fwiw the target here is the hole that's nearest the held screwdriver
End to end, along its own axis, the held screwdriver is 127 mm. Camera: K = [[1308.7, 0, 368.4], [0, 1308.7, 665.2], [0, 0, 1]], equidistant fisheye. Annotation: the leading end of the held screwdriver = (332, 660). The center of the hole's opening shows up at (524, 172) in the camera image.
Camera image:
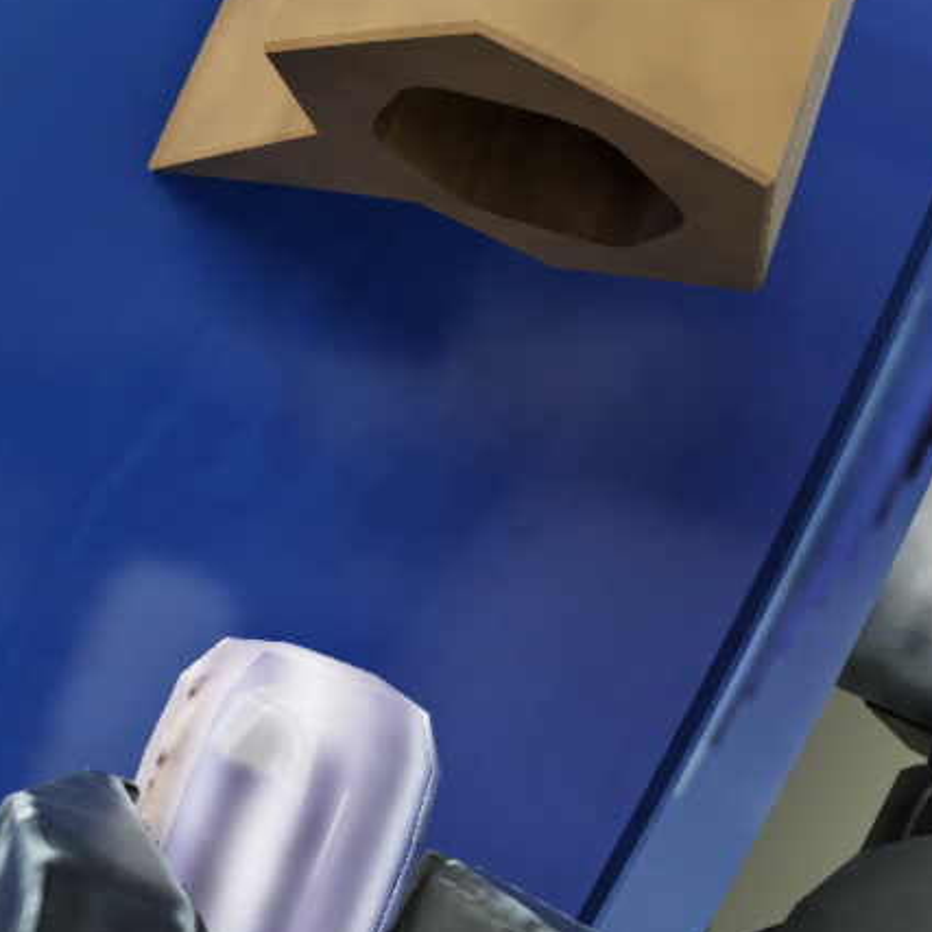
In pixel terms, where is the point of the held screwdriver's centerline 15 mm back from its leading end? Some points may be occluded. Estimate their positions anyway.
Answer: (246, 892)
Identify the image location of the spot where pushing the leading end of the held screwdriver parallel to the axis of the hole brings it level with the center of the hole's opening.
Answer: (527, 158)
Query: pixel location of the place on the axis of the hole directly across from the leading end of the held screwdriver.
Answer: (335, 659)
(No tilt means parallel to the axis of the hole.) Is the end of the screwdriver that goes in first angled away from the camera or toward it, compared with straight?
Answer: away
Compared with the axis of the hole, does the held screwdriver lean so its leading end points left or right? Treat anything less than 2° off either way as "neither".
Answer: neither
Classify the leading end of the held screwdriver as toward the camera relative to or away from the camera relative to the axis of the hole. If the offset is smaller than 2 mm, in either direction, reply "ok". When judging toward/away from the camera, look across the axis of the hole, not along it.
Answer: Toward
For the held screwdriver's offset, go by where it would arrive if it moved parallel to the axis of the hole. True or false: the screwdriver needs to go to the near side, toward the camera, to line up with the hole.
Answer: False
